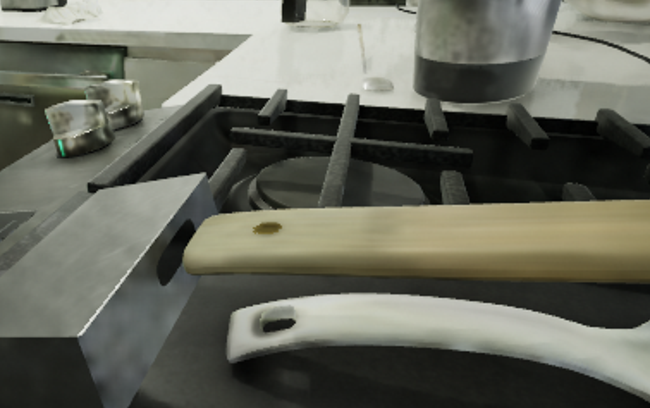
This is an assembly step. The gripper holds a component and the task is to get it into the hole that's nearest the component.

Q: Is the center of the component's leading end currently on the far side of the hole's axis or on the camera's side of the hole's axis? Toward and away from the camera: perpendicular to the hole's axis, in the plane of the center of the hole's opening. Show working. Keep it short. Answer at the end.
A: Leading end at [197, 242], hole at [177, 249]
Gap along the axis ≈ 7.0 mm
Pushed straight in, it lands at [171, 245]
Its miss has a component of 5.3 px towards the camera
Scale that way ≈ 1.67 px/mm
Offset = 5.3 / 1.67 = 3.2 mm
=> Camera's side
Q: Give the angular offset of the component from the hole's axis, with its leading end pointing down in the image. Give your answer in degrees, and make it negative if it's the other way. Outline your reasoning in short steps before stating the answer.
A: Leading end at [197, 242]
50 mm back along its center line: [426, 237]
If it were straight, that would be at [423, 221]
The difference has a component of 16.0 px down in the image
At about 5.0 px/mm, that's 16.0 / 5.0 = 3.2 mm
Its rear end leans asin(3.2 / 50) = 4° that way, so its leading end points up in the image
=> -4
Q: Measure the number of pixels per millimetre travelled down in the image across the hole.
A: 3.9
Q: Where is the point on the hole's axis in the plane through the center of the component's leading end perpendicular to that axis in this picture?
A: [202, 247]
